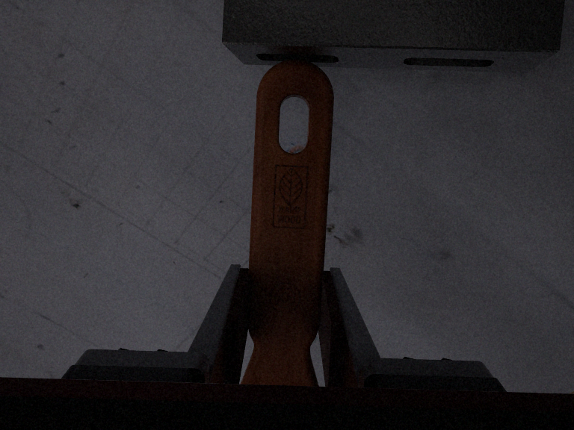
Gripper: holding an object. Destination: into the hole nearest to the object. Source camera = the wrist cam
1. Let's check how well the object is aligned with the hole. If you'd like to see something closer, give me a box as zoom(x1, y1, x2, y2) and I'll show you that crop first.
zoom(140, 0, 460, 320)
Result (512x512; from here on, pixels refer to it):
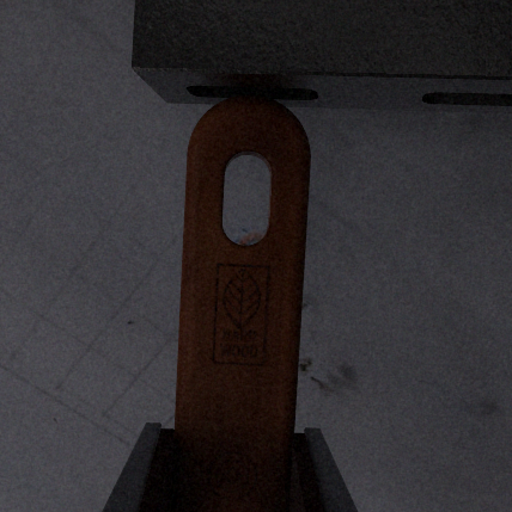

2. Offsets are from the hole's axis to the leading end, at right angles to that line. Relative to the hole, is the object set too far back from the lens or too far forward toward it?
Too far back from the lens, 2 mm.

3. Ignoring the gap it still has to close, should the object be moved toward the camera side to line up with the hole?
Yes

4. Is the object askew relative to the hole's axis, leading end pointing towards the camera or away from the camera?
towards

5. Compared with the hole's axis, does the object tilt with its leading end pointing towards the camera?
yes

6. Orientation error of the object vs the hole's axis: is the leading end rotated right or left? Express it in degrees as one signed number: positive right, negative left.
-1

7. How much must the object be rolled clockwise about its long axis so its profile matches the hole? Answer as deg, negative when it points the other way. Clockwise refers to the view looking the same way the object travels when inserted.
-10

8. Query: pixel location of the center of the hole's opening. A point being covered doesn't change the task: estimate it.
(252, 93)

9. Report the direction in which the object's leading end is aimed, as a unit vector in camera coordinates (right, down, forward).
[0.05, -0.99, -0.11]

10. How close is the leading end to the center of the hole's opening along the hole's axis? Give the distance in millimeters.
0 mm

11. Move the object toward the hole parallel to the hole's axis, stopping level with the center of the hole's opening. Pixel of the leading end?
(252, 95)
